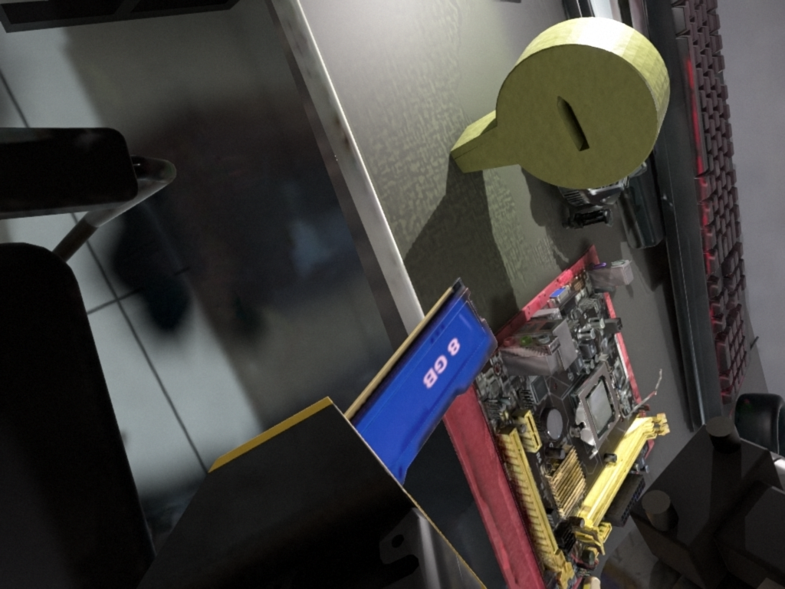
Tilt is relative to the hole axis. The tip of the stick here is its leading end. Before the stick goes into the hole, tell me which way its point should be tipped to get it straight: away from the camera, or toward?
Toward
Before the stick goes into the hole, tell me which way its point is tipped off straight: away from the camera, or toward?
Away
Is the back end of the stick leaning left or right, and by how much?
Left, 8°
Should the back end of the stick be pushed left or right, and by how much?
Right, 8°
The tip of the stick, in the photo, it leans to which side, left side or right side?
right
